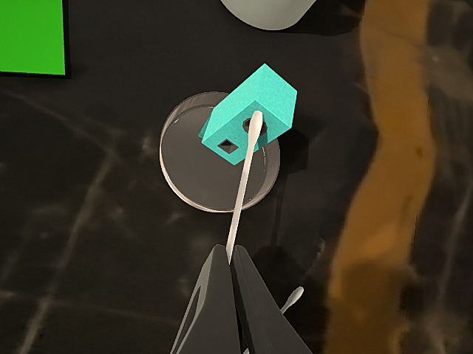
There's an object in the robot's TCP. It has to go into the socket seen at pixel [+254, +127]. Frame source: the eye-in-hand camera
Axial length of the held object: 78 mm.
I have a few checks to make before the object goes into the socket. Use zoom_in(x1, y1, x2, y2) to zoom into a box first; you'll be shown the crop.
zoom_in(200, 40, 330, 170)
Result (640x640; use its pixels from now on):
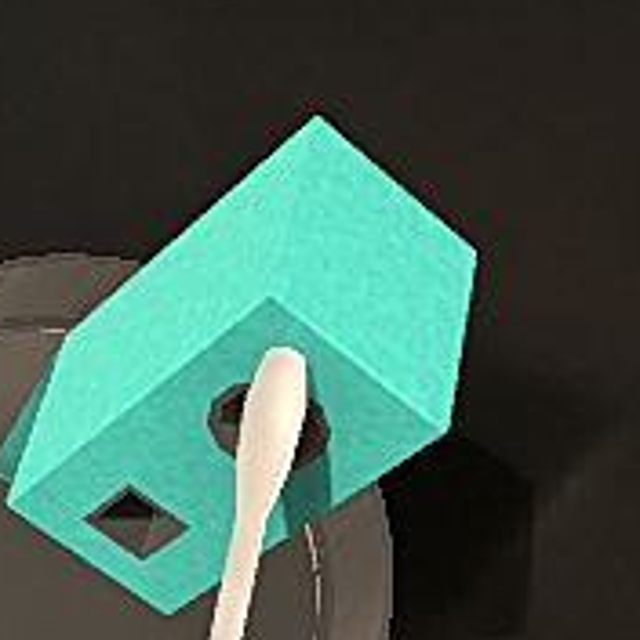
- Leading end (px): (287,347)
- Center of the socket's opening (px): (268,427)
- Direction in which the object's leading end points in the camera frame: [0.20, -0.91, 0.37]
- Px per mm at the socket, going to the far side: 8.4
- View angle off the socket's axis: 45°
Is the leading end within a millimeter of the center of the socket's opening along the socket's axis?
Yes
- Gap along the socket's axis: 0.1 mm
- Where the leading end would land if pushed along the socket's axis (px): (288,346)
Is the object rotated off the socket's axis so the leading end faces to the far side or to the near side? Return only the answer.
Near side
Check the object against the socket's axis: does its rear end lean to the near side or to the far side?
Far side
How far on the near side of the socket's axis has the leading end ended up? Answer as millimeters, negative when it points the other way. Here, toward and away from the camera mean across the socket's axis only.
9.5
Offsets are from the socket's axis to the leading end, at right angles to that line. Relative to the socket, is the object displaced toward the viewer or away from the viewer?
Toward the viewer
